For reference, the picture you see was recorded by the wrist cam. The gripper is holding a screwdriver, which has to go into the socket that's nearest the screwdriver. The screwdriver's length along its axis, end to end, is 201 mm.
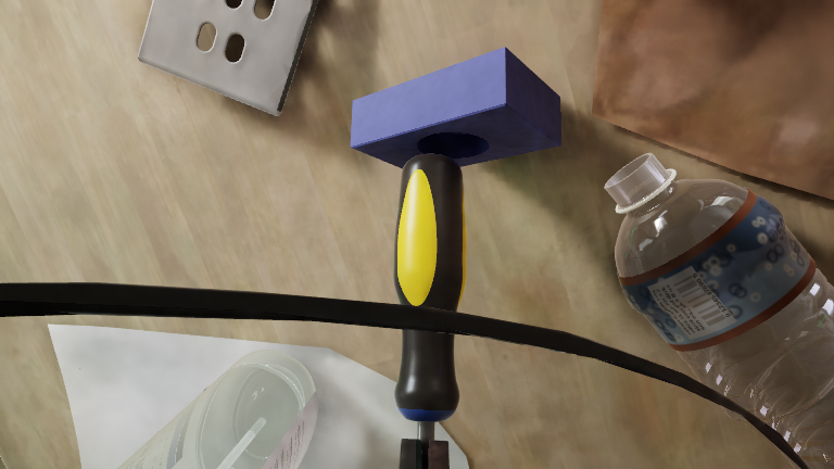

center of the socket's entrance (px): (452,146)
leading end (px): (432,158)
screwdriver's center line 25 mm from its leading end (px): (430,219)
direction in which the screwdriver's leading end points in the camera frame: [0.03, -0.97, 0.26]
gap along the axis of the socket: 0.0047 m
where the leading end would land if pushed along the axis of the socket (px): (432,147)
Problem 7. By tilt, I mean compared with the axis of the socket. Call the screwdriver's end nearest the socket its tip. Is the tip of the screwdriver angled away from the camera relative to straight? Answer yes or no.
yes
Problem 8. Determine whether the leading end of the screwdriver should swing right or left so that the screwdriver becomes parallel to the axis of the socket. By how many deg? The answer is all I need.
0 degrees
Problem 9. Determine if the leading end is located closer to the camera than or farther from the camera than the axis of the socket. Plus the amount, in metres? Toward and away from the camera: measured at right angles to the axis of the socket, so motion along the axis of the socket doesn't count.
0.0017 m farther
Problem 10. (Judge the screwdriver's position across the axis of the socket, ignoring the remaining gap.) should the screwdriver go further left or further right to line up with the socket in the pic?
further right
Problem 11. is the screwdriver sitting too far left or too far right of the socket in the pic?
too far left
